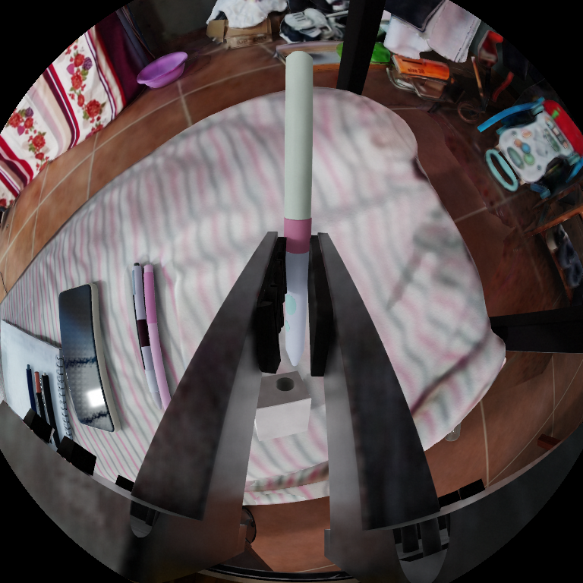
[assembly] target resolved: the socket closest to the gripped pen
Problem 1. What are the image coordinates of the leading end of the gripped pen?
(294, 363)
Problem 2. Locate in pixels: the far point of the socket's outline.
(285, 377)
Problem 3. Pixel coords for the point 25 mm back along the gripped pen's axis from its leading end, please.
(295, 327)
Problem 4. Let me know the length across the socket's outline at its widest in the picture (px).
19
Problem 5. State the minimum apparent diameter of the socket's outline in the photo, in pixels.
14
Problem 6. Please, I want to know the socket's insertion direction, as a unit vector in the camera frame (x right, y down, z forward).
[-0.02, 0.92, 0.39]
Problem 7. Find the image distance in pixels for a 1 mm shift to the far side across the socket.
1.2
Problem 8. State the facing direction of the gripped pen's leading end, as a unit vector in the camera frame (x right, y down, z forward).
[-0.01, 0.85, 0.53]
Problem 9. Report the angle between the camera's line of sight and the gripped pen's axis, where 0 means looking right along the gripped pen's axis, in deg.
40
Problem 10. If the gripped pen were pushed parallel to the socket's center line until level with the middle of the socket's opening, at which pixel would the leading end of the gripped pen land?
(293, 391)
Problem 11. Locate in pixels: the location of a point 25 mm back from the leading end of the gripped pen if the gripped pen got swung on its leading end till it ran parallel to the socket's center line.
(296, 322)
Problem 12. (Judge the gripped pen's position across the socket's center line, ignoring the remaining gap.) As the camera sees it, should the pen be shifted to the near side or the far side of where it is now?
the far side
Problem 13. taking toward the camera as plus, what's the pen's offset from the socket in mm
+6 mm
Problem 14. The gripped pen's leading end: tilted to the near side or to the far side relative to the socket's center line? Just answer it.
far side
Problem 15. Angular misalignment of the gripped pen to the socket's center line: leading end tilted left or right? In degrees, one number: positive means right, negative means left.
1
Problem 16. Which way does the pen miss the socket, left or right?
right
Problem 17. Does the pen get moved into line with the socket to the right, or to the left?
left
